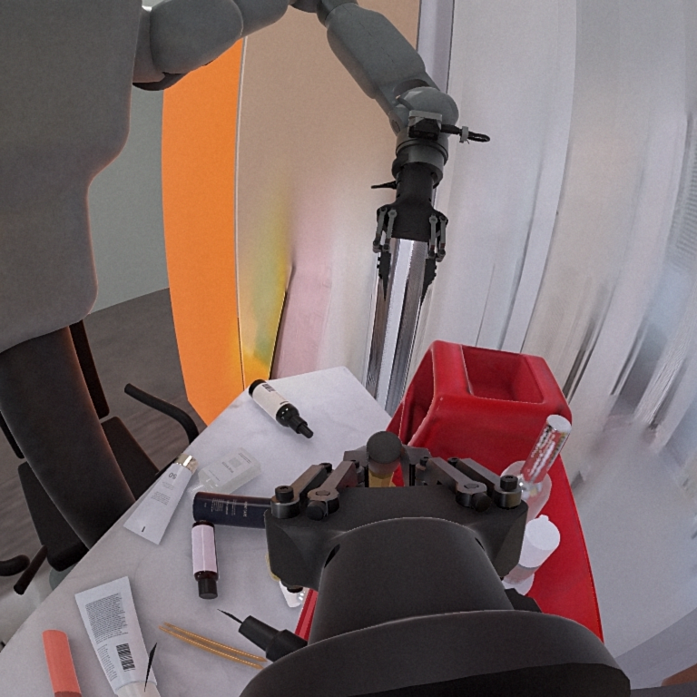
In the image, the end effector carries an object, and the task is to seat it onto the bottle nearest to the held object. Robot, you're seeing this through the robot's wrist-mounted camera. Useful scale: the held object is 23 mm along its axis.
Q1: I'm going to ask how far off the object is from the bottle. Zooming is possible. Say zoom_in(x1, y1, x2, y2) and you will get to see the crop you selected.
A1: zoom_in(320, 400, 420, 500)
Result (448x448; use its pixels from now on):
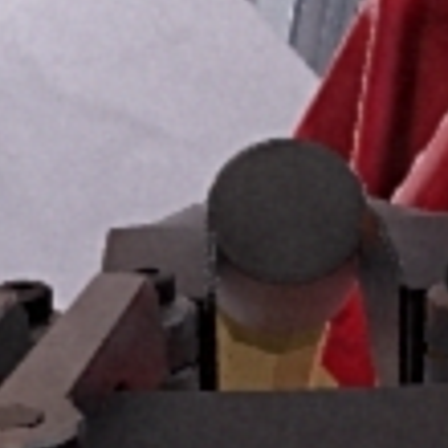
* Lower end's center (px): [282, 267]
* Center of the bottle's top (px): [272, 310]
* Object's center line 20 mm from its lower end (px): [286, 216]
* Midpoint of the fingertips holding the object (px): [281, 218]
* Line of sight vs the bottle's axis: 42°
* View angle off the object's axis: 20°
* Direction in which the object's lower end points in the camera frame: [0.06, 0.62, 0.79]
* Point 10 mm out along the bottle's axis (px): [282, 265]
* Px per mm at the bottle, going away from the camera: 4.9
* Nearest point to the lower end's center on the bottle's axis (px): [279, 280]
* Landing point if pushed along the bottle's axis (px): [275, 297]
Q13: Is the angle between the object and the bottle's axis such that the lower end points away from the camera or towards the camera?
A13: Away
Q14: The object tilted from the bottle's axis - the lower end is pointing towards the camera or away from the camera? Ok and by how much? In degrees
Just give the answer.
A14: Away, 24°
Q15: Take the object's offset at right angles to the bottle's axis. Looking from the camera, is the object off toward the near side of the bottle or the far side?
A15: Far side
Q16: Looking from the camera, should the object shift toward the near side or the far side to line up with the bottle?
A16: Near side
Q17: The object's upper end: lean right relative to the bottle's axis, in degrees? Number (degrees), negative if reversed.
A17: -2
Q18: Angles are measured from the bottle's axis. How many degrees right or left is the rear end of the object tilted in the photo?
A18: 2° left.
